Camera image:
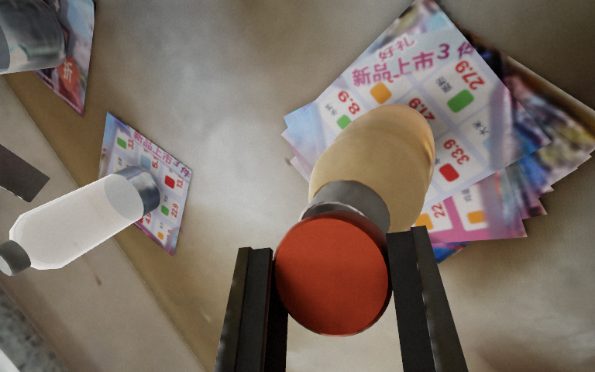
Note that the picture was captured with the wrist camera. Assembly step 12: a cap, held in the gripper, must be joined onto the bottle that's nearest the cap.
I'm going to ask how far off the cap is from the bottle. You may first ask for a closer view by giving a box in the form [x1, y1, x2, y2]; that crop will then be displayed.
[260, 130, 480, 350]
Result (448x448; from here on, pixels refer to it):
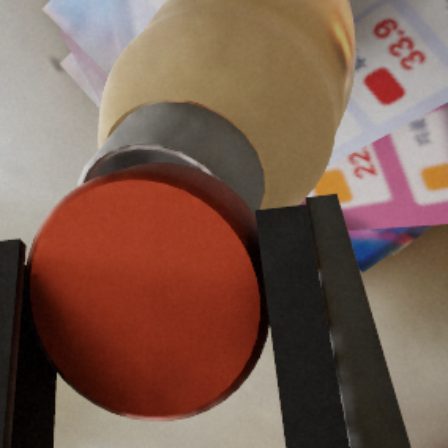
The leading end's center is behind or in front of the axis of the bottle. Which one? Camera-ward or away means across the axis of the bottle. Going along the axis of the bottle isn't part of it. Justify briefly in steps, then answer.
Leading end at [162, 269], bottle at [157, 219]
Gap along the axis ≈ 11.3 mm
Pushed straight on, it lands at [179, 235]
Its miss has a component of 2.9 px away from the viewer
Scale that way ≈ 3.88 px/mm
Offset = 2.9 / 3.88 = 0.7 mm
=> Behind
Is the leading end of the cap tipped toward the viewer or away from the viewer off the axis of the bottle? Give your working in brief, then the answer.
If it were straight, the cap would be seen about 43° from end-on
It's seen about 17° from end-on
Its rear end leans 43 - 17 = 26° toward the viewer, so its leading end points away from the viewer
=> Away
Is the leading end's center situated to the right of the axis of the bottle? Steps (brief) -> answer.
Leading end at [162, 269], bottle at [157, 219]
Gap along the axis ≈ 11.3 mm
Pushed straight on, it lands at [179, 235]
Its miss has a component of 26.9 px to the right
Scale that way ≈ 5.09 px/mm
Offset = 26.9 / 5.09 = 5.3 mm
=> Yes
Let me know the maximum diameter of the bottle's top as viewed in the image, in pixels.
183 px
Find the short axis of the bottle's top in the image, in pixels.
137 px
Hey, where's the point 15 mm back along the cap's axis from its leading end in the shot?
[145, 289]
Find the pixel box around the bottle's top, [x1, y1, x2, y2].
[75, 140, 247, 291]
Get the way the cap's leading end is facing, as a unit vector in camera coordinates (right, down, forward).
[0.31, 0.00, 0.95]
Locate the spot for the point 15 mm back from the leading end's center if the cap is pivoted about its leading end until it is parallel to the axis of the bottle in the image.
[135, 324]
